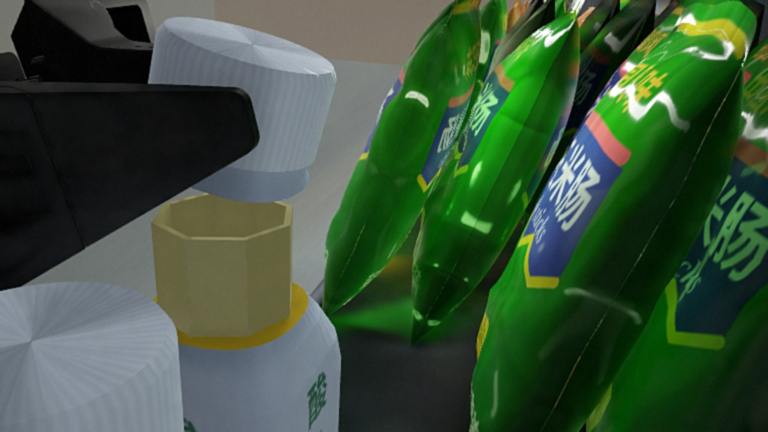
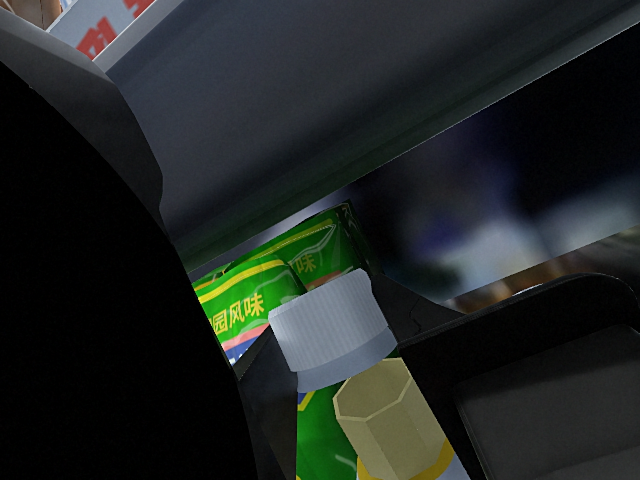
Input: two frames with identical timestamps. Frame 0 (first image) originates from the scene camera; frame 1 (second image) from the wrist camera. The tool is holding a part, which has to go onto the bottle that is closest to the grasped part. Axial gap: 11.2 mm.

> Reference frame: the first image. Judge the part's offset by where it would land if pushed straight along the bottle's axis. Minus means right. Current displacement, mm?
-0.7 mm
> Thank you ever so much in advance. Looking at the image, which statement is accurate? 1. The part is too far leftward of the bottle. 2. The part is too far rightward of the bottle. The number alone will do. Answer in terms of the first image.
2
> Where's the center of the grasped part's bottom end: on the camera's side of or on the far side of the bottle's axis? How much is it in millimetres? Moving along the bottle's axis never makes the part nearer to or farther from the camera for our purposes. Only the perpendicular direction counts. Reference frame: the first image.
Far side, 2.6 mm
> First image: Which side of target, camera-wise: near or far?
Far.
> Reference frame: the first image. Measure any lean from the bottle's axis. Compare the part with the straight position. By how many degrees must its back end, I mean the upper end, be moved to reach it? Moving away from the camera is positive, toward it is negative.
+6°
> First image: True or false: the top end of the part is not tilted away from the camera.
True
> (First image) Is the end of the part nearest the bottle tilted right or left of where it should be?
left
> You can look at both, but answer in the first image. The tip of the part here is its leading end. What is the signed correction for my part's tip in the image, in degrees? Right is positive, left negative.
13°
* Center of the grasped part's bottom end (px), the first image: (226, 161)
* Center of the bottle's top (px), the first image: (225, 213)
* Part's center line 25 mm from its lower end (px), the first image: (251, 51)
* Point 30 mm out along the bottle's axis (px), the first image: (220, 77)
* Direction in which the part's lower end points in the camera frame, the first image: [-0.30, 0.87, 0.38]
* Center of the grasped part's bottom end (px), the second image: (348, 362)
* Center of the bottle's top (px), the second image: (372, 386)
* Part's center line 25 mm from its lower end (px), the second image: (316, 293)
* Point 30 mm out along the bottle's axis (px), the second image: (328, 310)
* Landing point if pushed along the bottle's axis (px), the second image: (364, 390)
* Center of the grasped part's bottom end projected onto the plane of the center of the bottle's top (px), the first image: (228, 209)
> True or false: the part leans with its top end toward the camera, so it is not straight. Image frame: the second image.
False
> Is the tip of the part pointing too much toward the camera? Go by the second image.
Yes
